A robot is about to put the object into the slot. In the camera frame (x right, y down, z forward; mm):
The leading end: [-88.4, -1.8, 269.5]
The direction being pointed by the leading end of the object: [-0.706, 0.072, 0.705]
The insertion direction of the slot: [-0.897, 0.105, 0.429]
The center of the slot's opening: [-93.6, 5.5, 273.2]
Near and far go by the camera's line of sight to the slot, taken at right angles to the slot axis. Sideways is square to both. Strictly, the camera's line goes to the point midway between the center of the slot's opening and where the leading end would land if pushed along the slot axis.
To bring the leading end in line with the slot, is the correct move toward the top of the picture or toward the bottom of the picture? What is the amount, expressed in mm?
6.7 mm down

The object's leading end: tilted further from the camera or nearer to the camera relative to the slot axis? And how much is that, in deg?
19.4° further

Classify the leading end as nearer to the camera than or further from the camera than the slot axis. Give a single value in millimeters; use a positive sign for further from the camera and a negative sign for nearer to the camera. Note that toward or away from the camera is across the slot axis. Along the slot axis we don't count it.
-0.5
